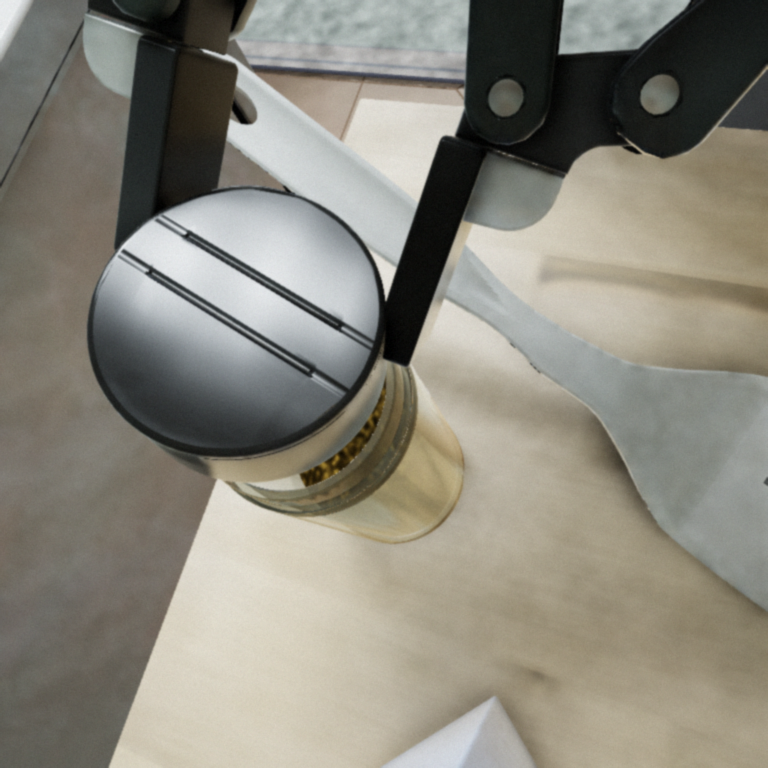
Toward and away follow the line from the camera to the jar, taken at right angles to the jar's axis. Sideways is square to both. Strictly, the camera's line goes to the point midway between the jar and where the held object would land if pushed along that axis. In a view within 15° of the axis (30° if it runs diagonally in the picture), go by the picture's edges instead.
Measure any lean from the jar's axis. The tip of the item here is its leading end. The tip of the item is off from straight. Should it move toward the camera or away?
toward
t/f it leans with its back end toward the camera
true
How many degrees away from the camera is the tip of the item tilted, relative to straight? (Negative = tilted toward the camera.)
10°
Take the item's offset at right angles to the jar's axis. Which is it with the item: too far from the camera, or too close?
Too far from the camera, 5 mm.
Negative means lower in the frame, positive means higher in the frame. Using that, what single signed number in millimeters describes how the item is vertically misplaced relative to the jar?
+2 mm
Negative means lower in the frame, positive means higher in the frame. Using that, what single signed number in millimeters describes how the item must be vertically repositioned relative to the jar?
-2 mm
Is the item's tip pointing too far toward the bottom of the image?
Yes
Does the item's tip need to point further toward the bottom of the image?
No
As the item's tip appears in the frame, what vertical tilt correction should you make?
Tip tilted up
